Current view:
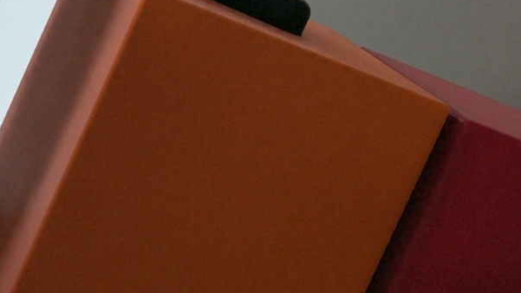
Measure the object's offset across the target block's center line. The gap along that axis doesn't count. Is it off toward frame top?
Yes
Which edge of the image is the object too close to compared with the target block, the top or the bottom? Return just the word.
top
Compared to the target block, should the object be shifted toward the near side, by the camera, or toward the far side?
Toward the near side, 2.9 mm.
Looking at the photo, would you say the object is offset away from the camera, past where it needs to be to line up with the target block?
Yes
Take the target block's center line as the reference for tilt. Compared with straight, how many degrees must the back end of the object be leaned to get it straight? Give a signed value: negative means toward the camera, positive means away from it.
+3°
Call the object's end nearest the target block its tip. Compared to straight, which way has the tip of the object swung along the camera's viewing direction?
Away from the camera
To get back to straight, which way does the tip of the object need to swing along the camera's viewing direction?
Toward the camera
